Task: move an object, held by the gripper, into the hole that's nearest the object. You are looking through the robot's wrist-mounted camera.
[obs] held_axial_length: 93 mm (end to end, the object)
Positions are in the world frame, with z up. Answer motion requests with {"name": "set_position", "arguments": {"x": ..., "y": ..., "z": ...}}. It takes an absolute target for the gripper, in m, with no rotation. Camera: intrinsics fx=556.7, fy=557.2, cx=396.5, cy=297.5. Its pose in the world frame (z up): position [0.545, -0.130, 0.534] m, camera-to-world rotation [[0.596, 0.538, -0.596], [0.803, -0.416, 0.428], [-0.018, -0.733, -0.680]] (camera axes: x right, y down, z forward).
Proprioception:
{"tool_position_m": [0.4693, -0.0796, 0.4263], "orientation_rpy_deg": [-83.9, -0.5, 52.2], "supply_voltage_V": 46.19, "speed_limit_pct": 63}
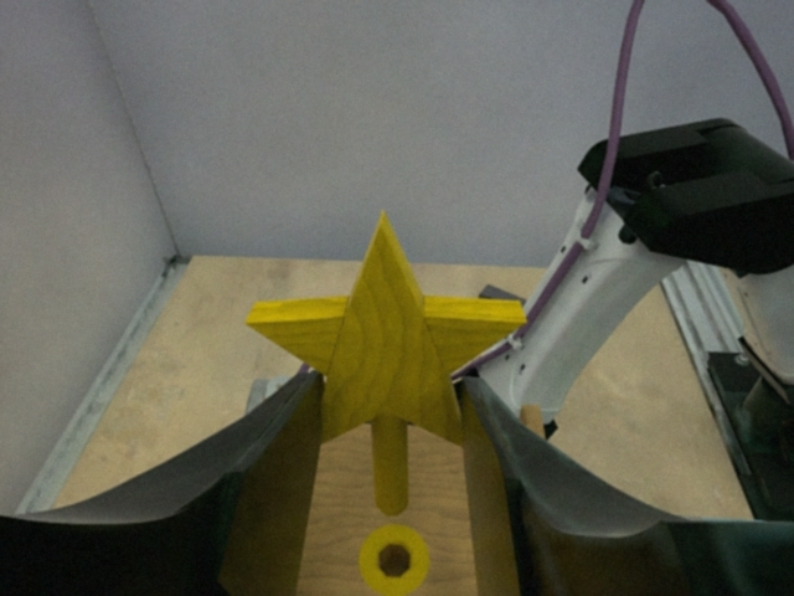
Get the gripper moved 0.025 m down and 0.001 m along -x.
{"name": "set_position", "arguments": {"x": 0.4683, "y": -0.0796, "z": 0.4013}}
